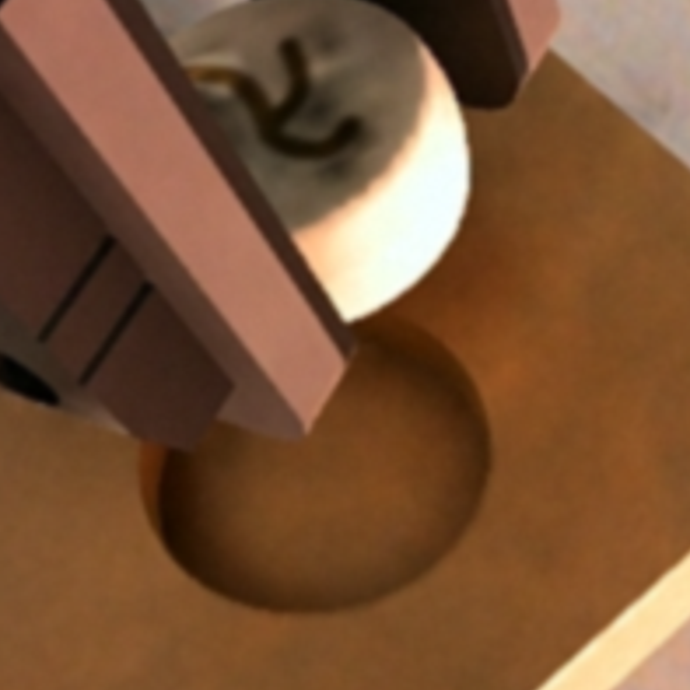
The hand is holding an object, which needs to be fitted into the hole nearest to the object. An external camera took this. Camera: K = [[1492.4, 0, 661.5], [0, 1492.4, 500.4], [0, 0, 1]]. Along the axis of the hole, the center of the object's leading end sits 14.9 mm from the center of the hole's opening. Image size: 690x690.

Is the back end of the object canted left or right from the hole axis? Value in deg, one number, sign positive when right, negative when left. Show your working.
Leading end at [314, 208]
10 mm back along its center line: [262, 110]
If it were straight, that would be at [290, 118]
The difference has a component of 24.8 px left
At about 15.42 px/mm, that's 24.8 / 15.42 = 1.6 mm
Its back end leans asin(1.6 / 10) = 9° that way, so its leading end points right
Final answer: -9
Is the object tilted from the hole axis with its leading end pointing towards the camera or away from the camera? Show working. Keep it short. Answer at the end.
If it were straight, the object would be seen about 36° from end-on
It's seen about 45° from end-on
Its back end leans 45 - 36 = 9° away from the camera, so its leading end points towards the camera
Final answer: Towards
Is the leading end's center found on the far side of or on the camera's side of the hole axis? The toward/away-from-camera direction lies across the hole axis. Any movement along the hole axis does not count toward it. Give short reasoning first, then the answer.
Leading end at [314, 208], hole at [316, 450]
Gap along the axis ≈ 14.9 mm
Pushed straight in, it lands at [343, 318]
Its miss has a component of 120.5 px away from the camera
Scale that way ≈ 11.01 px/mm
Offset = 120.5 / 11.01 = 10.9 mm
Final answer: Far side
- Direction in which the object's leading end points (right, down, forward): [0.14, 0.48, 0.87]
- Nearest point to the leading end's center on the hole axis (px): [282, 353]
